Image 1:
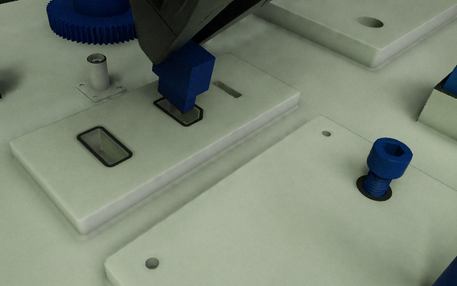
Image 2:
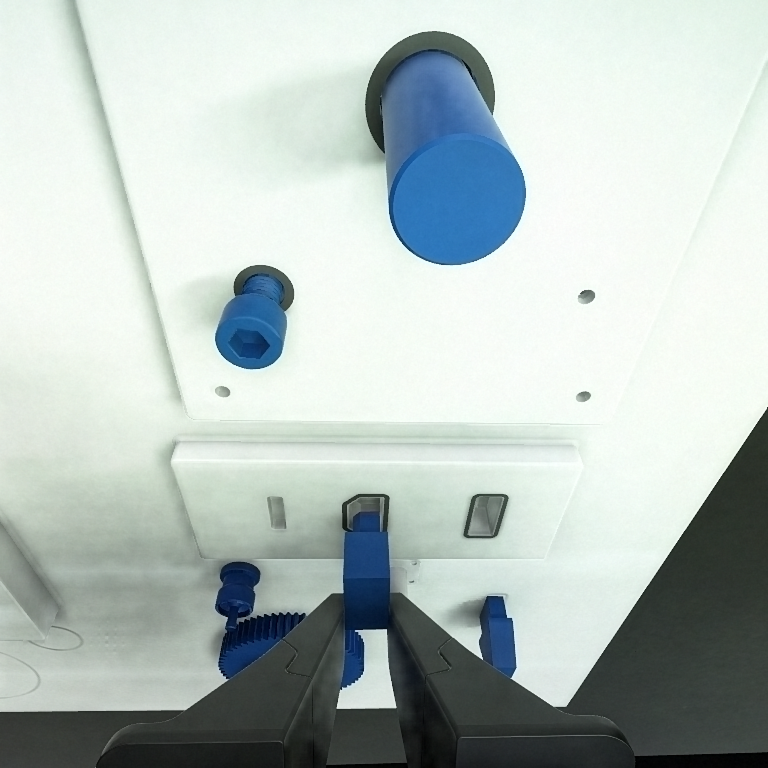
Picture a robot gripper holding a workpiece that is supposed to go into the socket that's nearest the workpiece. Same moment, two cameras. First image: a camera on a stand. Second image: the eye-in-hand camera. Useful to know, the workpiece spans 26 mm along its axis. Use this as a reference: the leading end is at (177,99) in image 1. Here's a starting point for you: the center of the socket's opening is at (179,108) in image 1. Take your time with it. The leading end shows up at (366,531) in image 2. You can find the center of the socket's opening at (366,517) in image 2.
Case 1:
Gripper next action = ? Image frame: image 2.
Tilt the workpiece's back end 10 degrees farther from the camera, pivoting on its leading end. Move the workpiece 2 mm closer to the camera. Then push it straight in.
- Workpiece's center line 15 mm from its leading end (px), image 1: (181,71)
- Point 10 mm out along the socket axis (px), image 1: (180,88)
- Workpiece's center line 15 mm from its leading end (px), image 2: (366,571)
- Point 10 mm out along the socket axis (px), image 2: (366,545)
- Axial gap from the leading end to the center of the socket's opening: 4 mm
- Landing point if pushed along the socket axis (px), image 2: (366,520)
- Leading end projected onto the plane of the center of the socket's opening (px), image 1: (177,106)
